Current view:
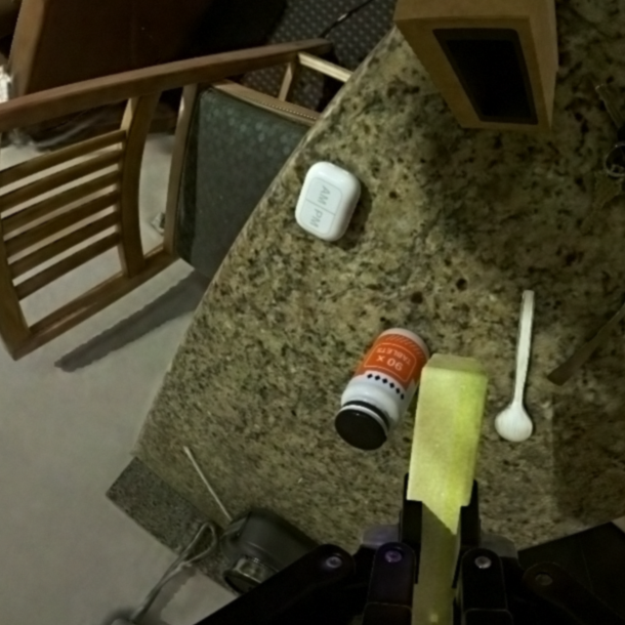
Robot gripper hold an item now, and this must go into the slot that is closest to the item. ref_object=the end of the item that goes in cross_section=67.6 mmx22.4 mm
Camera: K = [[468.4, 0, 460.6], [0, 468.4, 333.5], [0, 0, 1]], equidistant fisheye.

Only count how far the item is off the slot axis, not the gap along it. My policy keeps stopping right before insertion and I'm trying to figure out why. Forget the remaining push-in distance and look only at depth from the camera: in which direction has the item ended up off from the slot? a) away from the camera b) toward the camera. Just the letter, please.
b
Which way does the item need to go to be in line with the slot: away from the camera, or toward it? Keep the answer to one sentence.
It needs to go away from the camera.
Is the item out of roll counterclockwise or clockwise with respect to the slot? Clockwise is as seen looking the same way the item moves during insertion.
Clockwise
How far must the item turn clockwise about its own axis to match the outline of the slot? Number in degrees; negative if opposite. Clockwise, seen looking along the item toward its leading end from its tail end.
-14
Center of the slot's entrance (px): (495, 83)
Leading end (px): (456, 360)
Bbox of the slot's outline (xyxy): [444, 39, 532, 118]
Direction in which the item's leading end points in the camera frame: [0.12, -0.99, -0.03]
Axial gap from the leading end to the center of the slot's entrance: 118.9 mm
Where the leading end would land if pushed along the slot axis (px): (495, 78)
